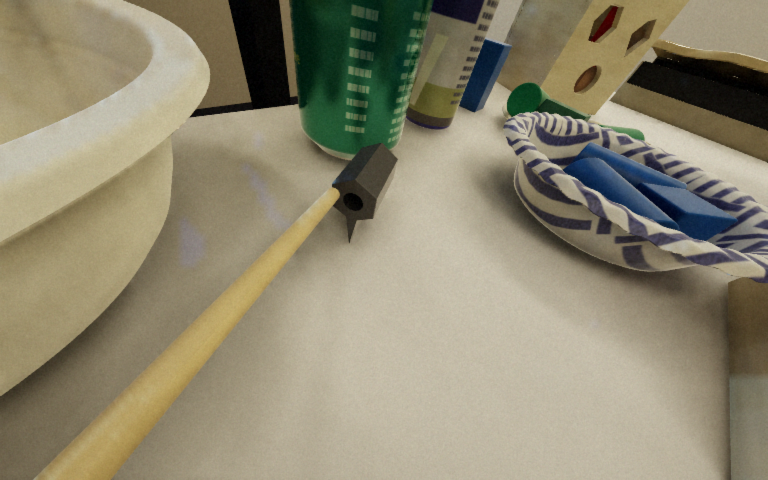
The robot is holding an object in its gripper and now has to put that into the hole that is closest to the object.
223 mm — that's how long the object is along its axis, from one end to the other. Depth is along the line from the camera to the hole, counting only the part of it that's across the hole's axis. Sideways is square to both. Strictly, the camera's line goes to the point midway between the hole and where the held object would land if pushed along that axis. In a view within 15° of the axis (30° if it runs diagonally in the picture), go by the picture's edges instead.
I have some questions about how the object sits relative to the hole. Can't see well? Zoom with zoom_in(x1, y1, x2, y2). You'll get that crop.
zoom_in(260, 140, 390, 270)
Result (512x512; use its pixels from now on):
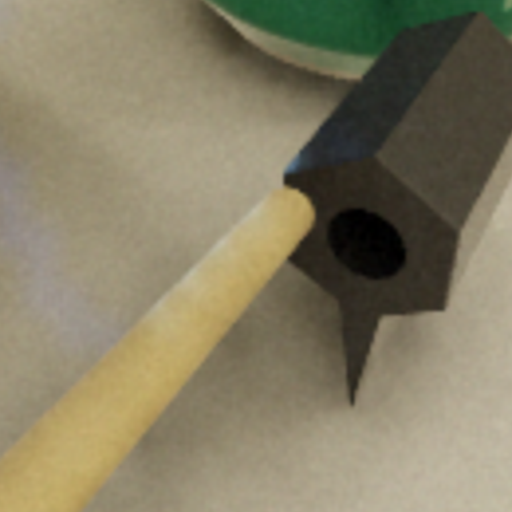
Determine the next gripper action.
Swing the object's rear end 17° further from the camera, pivoting on its leading end. Shift the object 7 mm to the right. Then slide it straight in.
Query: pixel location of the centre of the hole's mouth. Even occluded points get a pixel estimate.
x=366, y=245
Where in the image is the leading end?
x=290, y=210
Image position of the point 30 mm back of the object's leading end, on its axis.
x=131, y=386
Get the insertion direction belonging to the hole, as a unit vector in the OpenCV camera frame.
[0.28, -0.69, 0.67]
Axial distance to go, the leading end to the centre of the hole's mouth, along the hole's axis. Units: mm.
3 mm
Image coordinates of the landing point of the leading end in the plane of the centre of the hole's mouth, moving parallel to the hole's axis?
x=305, y=190
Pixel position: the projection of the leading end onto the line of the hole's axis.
x=352, y=266
